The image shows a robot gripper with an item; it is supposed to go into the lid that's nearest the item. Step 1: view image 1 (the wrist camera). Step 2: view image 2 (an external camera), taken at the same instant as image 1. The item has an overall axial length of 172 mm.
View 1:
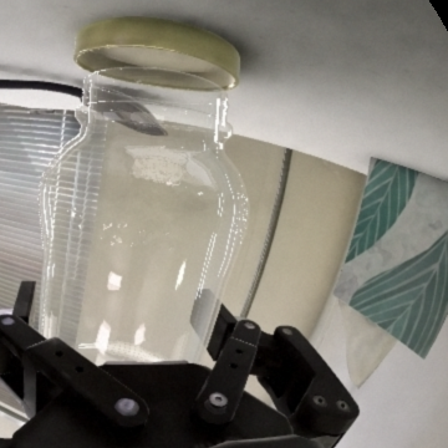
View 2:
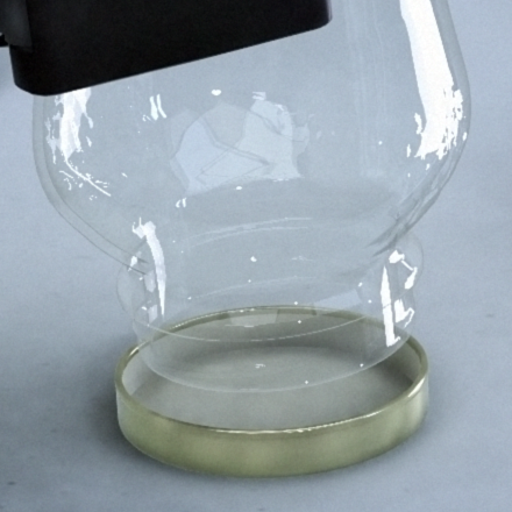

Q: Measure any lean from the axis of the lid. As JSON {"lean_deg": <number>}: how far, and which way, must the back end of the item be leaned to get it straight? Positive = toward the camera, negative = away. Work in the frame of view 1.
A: {"lean_deg": -3}
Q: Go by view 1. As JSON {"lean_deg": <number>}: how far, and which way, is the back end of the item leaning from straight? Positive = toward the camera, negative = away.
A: {"lean_deg": 3}
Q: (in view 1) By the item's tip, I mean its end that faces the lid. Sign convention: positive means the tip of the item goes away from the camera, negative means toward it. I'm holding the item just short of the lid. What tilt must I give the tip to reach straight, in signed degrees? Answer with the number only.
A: -3
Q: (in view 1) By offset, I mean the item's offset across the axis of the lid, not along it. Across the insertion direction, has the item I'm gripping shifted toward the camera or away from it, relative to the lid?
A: It has shifted away from the camera.
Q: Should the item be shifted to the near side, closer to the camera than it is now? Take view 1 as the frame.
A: Yes
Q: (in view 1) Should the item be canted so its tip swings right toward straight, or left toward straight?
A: Right
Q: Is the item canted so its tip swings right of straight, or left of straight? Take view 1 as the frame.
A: Left
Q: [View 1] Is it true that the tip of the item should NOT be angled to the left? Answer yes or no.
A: yes
